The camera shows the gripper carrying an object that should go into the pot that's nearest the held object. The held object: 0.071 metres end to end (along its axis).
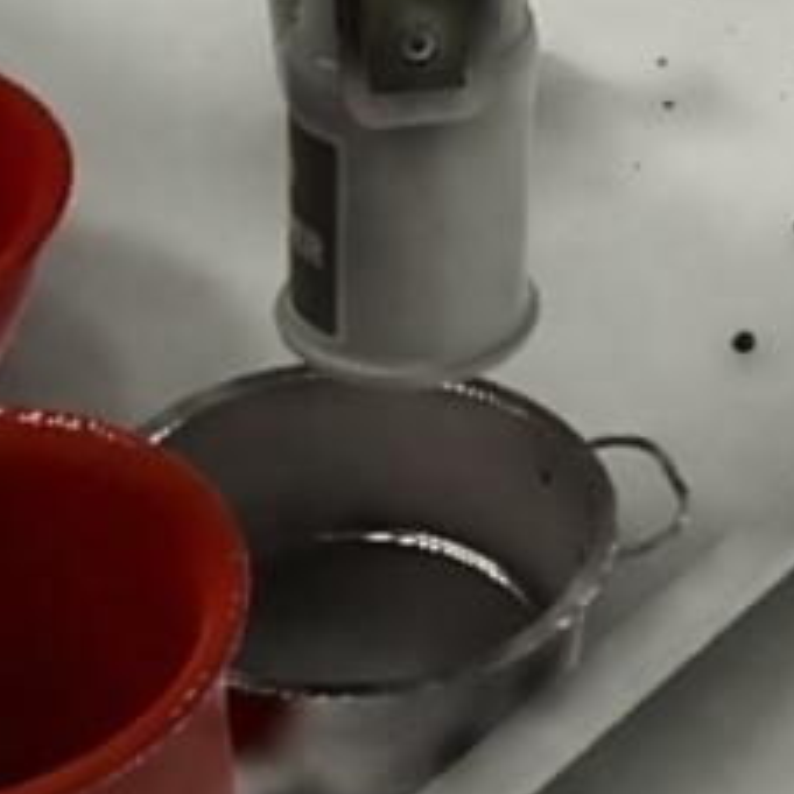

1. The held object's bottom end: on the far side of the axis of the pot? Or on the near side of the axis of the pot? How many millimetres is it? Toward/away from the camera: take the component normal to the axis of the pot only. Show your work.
Lower end at (406, 316), pot at (342, 510)
Gap along the axis ≈ 28.3 mm
Pushed straight in, it lands at (405, 449)
Its miss has a component of 59.2 px to the far side
Scale that way ≈ 3.27 px/mm
Offset = 59.2 / 3.27 = 18.1 mm
=> Far side, 18.1 mm
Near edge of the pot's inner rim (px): (340, 681)
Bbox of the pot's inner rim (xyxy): [95, 370, 596, 680]
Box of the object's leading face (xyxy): [275, 247, 538, 392]
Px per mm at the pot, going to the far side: 3.4
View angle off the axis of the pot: 53°
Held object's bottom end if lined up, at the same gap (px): (338, 376)
